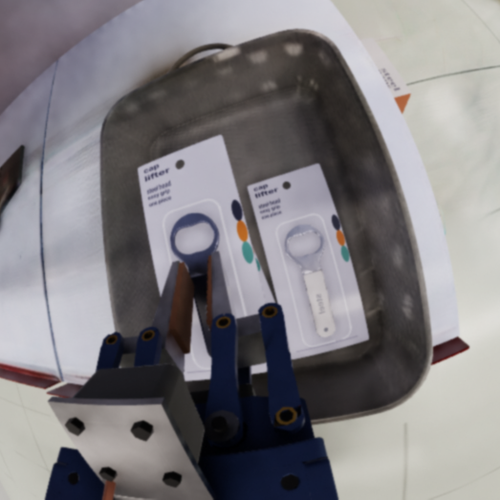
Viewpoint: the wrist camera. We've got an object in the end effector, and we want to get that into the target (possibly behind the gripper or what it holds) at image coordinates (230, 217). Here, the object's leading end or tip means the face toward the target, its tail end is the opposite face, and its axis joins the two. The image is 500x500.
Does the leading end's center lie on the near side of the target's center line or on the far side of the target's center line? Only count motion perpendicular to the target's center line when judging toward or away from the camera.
far side

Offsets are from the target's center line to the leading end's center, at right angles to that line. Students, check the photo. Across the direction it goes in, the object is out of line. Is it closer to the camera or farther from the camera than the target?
Farther

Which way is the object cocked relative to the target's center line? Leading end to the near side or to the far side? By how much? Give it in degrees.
far side, 3°

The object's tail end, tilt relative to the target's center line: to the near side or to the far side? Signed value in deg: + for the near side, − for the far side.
3
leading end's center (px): (200, 260)
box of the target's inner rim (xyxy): [103, 24, 428, 416]
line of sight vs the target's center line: 21°
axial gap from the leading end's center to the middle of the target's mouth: 1.35 cm
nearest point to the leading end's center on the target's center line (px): (224, 214)
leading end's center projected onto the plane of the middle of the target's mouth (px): (208, 260)
